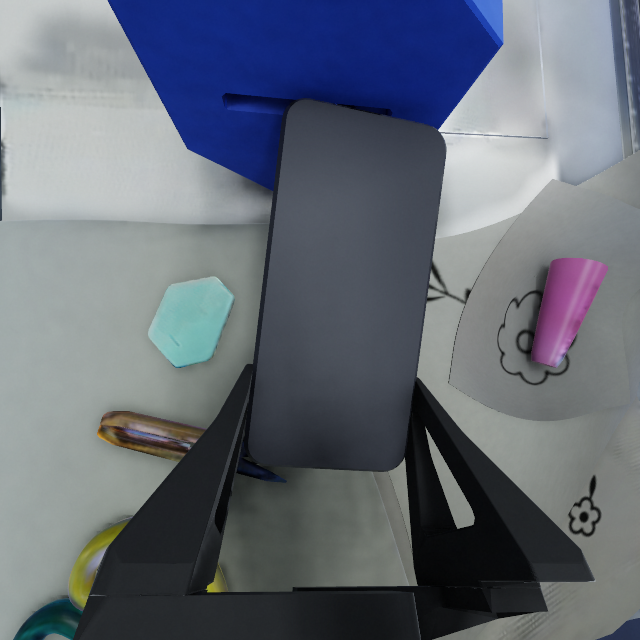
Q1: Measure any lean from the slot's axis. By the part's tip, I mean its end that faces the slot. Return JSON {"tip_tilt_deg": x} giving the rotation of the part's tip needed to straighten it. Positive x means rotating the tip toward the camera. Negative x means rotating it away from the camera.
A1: {"tip_tilt_deg": -4}
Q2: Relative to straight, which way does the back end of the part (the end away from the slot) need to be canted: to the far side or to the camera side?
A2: Camera side
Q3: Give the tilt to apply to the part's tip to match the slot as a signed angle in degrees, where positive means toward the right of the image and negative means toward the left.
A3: -7°
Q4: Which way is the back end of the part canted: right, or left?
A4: It's canted left.
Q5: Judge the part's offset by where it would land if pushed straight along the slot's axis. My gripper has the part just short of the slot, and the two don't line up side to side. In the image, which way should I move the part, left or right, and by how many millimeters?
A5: Left, 27 mm
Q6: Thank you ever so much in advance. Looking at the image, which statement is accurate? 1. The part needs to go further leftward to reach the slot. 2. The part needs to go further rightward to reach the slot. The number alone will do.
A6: 1
